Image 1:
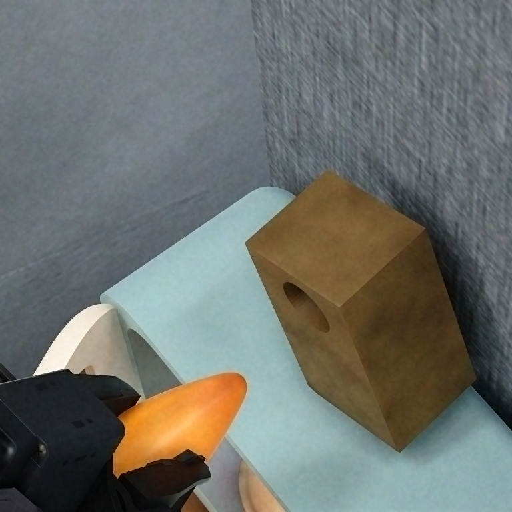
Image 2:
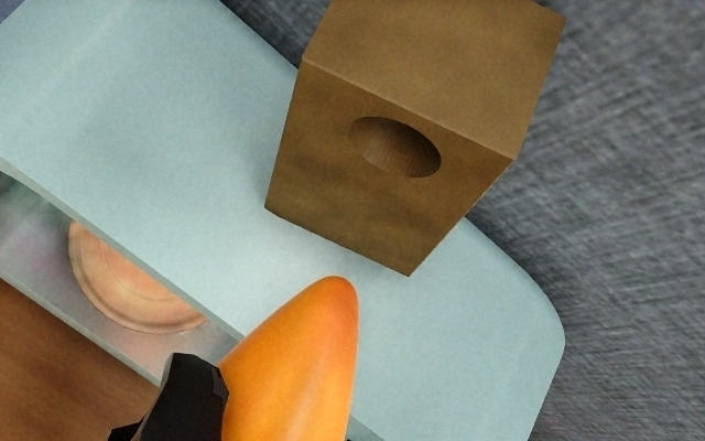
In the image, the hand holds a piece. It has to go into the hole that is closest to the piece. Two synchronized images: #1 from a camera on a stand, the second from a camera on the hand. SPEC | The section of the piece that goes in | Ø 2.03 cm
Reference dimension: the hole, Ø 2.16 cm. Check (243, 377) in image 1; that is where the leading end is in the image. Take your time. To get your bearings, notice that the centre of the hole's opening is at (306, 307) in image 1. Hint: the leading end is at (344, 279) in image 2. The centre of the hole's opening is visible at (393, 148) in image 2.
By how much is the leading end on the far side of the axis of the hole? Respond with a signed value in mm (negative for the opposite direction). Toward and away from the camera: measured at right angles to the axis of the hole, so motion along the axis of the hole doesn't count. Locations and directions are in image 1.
+1.2

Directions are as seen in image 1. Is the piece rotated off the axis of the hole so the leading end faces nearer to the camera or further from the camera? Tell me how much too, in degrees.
nearer, 3°

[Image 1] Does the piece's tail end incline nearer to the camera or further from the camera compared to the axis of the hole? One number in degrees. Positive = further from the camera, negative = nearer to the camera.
+3

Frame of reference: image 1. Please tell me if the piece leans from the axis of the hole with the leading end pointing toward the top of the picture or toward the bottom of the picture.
down
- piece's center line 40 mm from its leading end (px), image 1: (148, 456)
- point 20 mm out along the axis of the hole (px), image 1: (262, 347)
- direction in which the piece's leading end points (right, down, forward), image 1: [0.76, -0.61, 0.24]
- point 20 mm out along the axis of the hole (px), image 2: (359, 225)
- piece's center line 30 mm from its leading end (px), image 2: (274, 411)
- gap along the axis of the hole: 31.1 mm
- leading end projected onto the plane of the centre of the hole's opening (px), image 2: (397, 157)
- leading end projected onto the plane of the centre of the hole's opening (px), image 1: (312, 315)

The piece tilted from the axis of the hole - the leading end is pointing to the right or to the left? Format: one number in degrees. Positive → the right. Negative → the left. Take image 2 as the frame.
+4

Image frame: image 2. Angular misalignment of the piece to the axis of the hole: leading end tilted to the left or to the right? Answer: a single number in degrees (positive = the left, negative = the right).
-4
